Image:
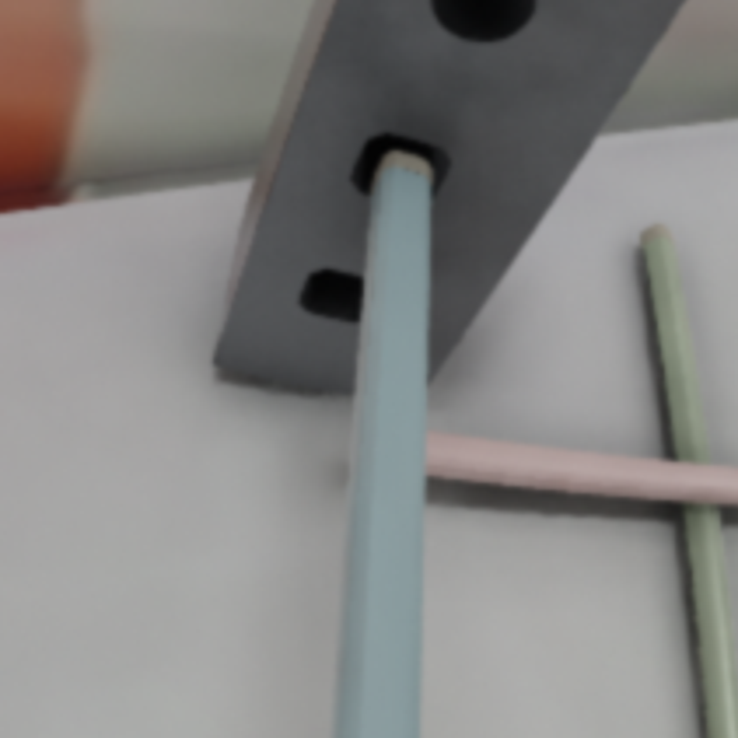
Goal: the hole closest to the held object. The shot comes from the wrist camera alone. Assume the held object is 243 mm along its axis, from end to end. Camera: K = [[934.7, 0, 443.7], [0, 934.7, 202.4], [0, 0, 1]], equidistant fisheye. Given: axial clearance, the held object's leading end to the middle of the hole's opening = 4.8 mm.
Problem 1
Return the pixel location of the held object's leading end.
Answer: (402, 170)
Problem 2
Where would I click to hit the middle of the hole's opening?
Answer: (400, 171)
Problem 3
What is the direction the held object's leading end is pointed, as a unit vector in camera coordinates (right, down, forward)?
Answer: [0.00, -0.60, 0.80]
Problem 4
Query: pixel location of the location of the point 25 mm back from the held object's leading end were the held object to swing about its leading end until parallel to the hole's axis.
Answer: (394, 323)
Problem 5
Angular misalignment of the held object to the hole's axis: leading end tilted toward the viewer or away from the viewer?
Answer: Away
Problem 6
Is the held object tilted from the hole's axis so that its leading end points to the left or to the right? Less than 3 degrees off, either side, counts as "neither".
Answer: neither
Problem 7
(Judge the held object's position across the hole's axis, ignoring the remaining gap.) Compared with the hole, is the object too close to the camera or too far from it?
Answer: Too close
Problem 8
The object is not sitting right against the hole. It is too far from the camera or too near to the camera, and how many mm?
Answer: Too near to the camera, by 5 mm.
